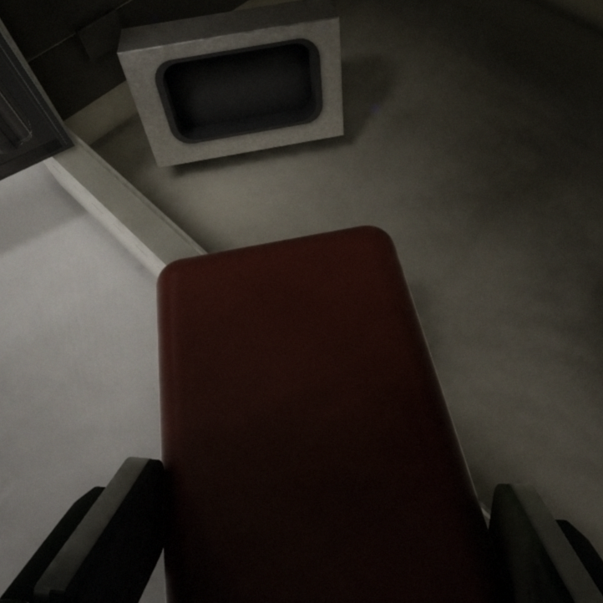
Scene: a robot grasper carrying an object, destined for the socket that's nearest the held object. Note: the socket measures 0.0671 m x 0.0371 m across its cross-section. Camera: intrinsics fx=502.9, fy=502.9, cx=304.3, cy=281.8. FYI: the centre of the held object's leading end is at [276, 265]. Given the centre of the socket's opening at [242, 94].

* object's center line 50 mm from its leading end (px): [306, 436]
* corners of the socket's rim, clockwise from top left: [157, 66], [311, 40], [317, 118], [181, 142]
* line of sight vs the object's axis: 58°
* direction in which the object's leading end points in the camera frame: [-0.17, -0.85, 0.50]
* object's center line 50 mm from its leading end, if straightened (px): [307, 418]
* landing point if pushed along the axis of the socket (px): [241, 84]
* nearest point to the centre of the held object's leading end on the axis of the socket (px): [278, 275]
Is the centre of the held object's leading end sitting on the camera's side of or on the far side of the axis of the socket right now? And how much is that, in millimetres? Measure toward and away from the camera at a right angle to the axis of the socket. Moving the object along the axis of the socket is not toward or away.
camera's side, 4.5 mm
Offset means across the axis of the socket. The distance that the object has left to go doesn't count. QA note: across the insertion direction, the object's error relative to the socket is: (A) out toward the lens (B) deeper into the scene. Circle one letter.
A
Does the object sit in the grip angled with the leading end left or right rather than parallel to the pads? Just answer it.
left
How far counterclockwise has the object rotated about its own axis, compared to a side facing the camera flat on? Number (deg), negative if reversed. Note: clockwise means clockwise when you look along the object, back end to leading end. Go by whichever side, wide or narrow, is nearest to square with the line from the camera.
1
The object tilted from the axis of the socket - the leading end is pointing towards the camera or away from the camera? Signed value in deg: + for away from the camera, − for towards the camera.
-13
